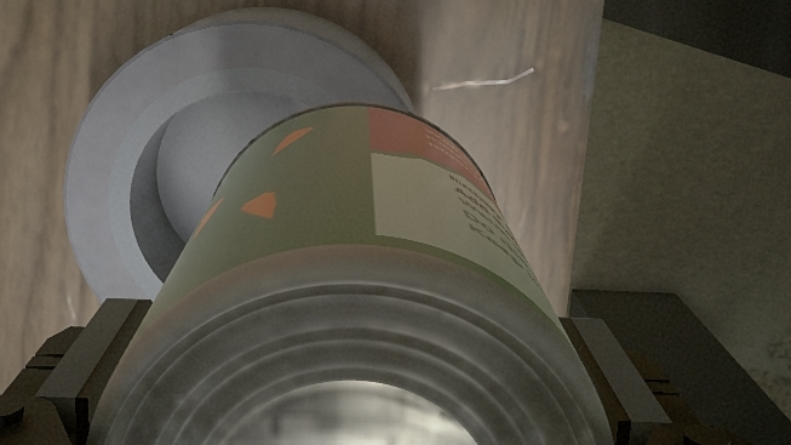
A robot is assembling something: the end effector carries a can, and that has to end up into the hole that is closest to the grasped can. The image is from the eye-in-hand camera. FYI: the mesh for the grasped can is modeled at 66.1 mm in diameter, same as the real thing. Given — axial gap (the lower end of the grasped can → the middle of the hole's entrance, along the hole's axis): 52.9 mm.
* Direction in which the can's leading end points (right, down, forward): [0.00, -0.25, 0.97]

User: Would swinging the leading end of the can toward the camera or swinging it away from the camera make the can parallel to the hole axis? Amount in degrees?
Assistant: 0.4 degrees toward
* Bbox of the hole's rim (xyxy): [130, 90, 370, 320]
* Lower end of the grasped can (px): (353, 247)

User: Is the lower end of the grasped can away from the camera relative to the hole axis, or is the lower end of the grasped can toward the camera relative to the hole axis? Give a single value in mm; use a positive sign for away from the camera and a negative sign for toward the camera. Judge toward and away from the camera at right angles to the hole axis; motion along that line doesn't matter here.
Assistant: -13
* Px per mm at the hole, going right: 3.6
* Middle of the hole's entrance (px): (250, 209)
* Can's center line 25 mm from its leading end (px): (353, 287)
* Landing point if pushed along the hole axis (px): (354, 186)

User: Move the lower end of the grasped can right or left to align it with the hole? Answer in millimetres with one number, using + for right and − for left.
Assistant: -27

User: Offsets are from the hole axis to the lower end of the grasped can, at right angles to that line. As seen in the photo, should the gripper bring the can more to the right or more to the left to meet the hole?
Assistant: It should bring it more to the left.
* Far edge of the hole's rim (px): (228, 319)

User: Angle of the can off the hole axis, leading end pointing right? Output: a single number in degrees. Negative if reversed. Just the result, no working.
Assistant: +0.1
